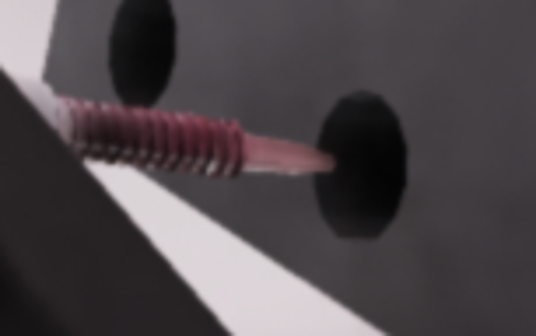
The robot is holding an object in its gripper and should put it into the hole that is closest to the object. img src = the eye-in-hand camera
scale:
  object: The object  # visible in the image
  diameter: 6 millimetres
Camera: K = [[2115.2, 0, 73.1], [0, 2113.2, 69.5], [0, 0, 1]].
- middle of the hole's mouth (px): (358, 167)
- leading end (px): (334, 163)
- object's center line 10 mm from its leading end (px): (208, 147)
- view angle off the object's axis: 54.7°
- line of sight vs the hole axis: 53.0°
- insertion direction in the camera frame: [0.87, 0.07, 0.49]
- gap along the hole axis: 4 mm
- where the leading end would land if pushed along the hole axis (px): (379, 166)
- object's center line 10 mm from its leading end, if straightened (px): (209, 156)
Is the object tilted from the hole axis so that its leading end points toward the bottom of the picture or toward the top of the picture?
down
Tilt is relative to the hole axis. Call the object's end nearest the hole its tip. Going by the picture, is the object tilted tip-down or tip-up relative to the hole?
tip-down
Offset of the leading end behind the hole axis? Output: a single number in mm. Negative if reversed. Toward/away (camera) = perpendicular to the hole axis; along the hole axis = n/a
-2
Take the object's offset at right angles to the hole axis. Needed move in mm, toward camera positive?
-2 mm
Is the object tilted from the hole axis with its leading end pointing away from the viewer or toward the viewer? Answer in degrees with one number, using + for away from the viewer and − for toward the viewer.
-1.0
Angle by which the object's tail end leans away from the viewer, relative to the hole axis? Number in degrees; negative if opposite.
1.0
